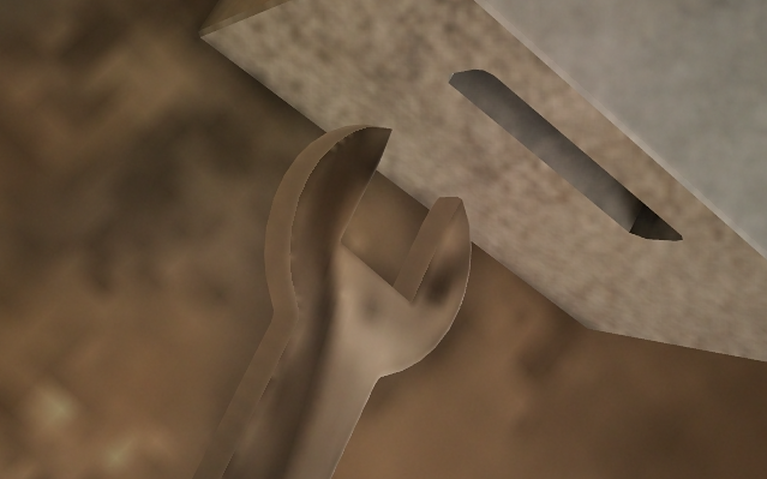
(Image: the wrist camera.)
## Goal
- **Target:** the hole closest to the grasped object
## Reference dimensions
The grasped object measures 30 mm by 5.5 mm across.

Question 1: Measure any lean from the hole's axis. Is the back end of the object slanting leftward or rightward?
It slants rightward.

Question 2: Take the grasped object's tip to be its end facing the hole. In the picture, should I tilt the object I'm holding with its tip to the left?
No

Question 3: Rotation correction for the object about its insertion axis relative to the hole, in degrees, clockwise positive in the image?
-13

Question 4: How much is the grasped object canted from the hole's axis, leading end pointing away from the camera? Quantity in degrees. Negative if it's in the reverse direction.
+9

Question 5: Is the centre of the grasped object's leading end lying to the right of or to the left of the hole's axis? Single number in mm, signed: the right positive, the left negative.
-15.4

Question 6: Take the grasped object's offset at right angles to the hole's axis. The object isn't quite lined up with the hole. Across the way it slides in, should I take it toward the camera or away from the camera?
toward

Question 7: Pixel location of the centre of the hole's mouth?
(567, 160)

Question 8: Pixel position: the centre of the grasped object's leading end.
(415, 164)

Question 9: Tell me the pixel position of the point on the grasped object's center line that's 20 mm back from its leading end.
(349, 304)

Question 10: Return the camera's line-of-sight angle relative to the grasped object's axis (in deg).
64

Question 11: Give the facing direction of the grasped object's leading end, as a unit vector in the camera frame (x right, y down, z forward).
[0.38, -0.82, 0.42]

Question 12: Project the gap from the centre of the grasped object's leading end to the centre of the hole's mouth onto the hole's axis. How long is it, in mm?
4.9 mm

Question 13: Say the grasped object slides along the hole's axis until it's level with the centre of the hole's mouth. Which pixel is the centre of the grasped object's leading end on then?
(434, 131)
